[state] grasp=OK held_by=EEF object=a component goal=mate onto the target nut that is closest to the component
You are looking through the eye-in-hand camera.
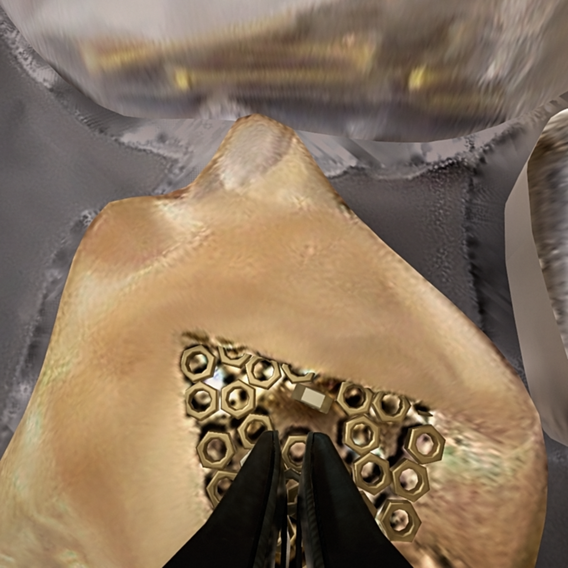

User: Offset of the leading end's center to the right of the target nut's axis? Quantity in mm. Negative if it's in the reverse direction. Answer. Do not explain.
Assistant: 3.5
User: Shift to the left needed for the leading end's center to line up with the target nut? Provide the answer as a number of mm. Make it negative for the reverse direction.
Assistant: 3.5
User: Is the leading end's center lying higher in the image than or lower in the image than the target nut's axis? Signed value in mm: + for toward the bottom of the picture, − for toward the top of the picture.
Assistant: -9.0
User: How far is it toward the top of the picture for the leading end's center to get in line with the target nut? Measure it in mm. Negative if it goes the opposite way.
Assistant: -9.0
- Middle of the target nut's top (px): (273, 531)
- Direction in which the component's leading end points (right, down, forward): [0.02, 0.32, 0.95]
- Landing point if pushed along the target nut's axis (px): (289, 486)
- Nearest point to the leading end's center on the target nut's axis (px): (273, 537)
